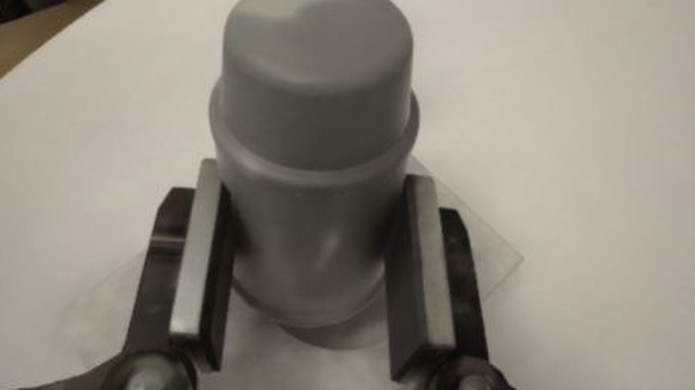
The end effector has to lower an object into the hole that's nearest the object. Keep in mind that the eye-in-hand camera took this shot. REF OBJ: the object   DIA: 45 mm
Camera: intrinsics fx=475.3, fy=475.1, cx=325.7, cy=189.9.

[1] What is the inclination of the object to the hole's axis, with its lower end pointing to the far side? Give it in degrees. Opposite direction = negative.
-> -10
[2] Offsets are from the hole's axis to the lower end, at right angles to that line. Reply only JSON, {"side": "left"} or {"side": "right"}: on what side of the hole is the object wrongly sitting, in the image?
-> {"side": "left"}
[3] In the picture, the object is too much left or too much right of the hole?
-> Too much left
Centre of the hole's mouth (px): (340, 256)
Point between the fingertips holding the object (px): (312, 190)
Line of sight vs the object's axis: 29°
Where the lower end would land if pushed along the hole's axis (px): (306, 253)
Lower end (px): (307, 246)
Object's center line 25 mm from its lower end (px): (311, 191)
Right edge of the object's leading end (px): (390, 260)
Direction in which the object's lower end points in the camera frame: [-0.07, 0.59, 0.81]
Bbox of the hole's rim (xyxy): [250, 176, 429, 350]
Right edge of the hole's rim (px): (429, 271)
